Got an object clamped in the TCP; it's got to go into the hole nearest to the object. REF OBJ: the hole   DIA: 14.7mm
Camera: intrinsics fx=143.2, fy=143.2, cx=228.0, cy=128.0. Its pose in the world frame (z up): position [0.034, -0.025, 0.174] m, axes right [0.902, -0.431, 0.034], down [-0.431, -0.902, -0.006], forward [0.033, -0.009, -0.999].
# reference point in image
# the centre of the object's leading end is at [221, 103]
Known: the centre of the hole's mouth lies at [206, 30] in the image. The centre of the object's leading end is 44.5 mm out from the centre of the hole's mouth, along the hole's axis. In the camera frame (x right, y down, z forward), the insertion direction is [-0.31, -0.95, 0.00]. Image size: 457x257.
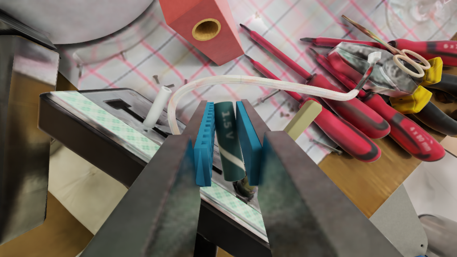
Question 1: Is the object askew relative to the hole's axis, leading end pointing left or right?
Right
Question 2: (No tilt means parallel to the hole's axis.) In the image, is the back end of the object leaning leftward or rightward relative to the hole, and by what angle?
Leftward, 8°
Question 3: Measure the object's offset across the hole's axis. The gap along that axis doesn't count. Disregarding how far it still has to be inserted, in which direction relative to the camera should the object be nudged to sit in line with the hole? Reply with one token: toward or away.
toward
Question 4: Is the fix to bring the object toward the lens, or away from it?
Toward the lens, 1.5 mm.
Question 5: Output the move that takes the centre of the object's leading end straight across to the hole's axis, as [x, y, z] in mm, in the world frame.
[5.0, -0.6, 1.9]
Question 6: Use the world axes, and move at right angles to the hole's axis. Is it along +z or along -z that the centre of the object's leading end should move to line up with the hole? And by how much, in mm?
1.9 mm +z
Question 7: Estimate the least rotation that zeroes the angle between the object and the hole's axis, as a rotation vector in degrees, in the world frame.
[1, 0, 8]
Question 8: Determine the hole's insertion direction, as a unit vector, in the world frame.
[0.13, 0.99, 0.00]
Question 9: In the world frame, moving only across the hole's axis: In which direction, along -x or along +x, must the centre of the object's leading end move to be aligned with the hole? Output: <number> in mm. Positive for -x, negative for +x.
-5.0
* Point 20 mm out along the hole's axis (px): [216, 62]
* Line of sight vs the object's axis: 79 degrees
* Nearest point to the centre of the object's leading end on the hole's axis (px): [229, 100]
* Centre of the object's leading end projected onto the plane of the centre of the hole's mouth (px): [199, 35]
